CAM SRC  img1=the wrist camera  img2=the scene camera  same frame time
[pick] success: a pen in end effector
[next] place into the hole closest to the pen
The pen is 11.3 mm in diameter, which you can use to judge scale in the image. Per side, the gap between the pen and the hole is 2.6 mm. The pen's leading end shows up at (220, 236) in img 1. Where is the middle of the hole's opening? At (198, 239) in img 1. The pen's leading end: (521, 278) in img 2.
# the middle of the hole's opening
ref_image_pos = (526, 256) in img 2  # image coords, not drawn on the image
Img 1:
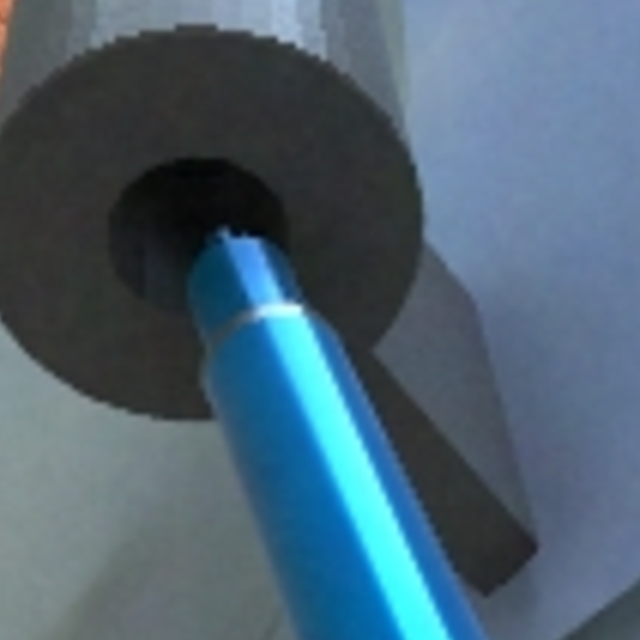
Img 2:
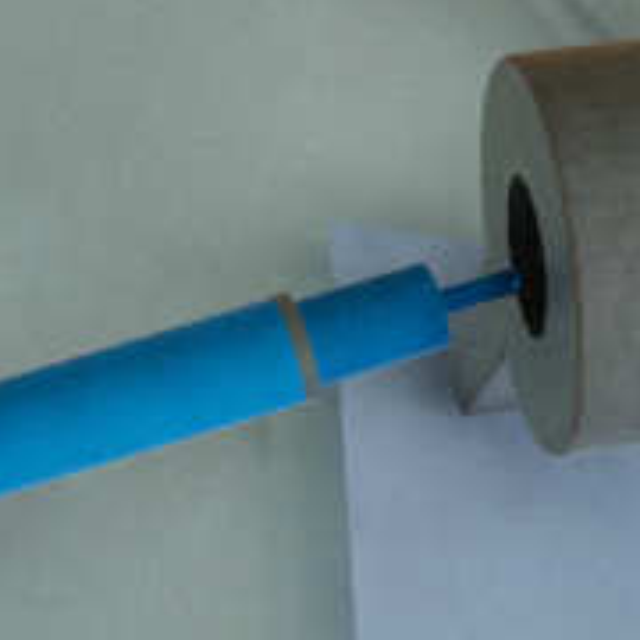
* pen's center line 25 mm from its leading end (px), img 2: (285, 350)
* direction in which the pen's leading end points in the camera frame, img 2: [0.95, -0.28, 0.15]

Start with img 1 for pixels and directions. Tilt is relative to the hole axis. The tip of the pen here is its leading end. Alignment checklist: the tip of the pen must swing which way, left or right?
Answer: right

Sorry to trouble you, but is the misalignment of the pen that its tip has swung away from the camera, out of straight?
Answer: Yes

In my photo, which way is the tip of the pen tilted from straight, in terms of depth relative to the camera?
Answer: Away from the camera
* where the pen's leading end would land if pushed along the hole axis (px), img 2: (529, 277)
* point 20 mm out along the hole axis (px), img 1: (202, 365)
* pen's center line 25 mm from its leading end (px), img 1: (277, 378)
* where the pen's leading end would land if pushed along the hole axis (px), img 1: (220, 231)

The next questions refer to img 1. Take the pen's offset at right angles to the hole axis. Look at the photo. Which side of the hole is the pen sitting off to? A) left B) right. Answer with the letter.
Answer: B
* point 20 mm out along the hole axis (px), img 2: (331, 281)
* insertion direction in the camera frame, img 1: [-0.13, -0.32, 0.94]
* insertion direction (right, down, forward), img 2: [0.98, -0.12, 0.14]
